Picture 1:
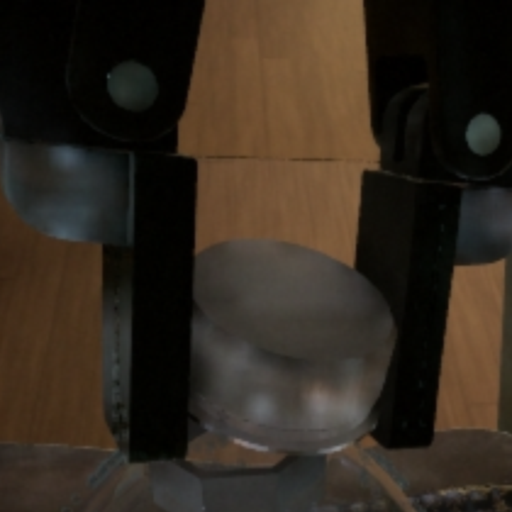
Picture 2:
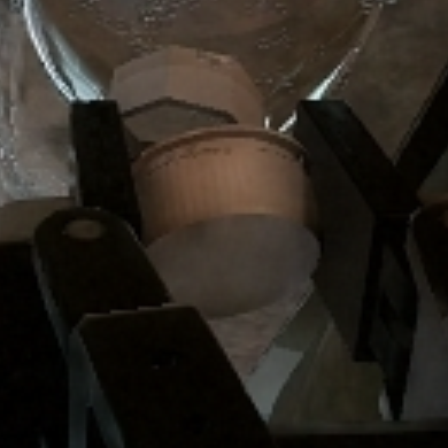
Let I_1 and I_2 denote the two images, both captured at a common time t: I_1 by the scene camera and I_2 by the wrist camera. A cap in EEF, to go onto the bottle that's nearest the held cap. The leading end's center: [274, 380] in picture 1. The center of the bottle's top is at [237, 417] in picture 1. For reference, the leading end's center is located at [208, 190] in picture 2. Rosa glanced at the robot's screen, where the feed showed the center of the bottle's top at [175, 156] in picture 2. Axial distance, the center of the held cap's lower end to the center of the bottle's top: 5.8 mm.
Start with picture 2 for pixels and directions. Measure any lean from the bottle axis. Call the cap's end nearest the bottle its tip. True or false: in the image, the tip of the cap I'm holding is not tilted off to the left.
False

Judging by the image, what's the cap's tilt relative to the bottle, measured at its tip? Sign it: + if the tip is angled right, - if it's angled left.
-14°

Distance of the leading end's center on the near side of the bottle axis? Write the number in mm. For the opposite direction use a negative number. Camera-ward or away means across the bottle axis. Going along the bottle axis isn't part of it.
-0.3

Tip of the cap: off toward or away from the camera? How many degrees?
Toward, 4°
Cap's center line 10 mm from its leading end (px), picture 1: [292, 323]
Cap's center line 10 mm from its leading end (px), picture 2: [222, 247]
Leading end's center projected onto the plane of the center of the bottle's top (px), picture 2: [210, 161]
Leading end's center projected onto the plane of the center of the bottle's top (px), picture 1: [275, 411]
